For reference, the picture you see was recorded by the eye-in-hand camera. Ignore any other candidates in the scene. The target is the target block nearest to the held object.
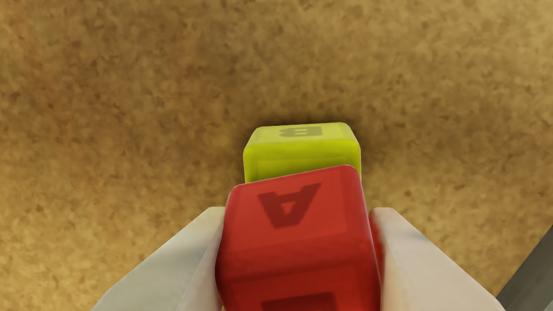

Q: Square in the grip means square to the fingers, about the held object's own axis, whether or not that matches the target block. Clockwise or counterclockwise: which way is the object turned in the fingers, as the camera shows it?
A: counterclockwise
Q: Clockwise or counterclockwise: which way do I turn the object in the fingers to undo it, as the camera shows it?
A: clockwise
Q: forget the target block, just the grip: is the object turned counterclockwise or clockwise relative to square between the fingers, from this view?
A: counterclockwise
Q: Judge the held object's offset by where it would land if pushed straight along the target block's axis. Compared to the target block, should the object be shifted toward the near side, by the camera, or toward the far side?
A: Toward the near side, 3.2 mm.
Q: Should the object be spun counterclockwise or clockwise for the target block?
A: Clockwise
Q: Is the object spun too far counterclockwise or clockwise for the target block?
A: Counterclockwise
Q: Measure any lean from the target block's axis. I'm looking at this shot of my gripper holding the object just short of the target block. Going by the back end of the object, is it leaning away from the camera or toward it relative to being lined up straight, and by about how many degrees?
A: Away from the camera, 14°
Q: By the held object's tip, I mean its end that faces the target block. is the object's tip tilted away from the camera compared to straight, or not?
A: no
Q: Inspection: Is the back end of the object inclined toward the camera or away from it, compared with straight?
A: The back end is inclined 14° away from the camera.
